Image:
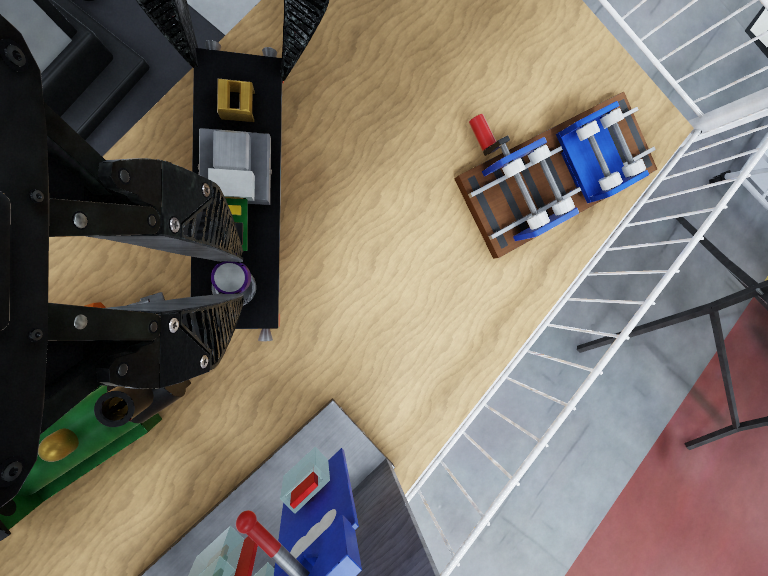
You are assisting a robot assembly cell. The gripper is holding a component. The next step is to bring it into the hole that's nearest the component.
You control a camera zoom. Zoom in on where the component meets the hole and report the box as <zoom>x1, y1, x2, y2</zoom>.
<zoom>190, 240, 290, 340</zoom>
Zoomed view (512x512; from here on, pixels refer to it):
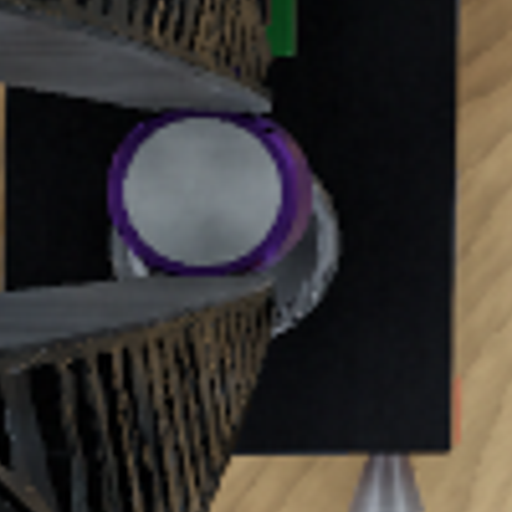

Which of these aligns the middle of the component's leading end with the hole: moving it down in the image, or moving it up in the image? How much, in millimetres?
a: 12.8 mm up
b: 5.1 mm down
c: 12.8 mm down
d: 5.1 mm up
b

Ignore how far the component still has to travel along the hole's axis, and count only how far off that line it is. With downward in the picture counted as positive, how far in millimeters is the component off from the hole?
-5.1 mm

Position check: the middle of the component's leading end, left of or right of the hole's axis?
Right
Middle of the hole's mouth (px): x=221, y=241
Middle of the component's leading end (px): x=222, y=193
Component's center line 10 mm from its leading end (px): x=202, y=191
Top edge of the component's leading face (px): x=222, y=106
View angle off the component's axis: 10.6°

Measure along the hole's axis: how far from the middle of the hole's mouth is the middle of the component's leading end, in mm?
Unclear from nearly end-on: about 0 to 14 mm. A side view would help.
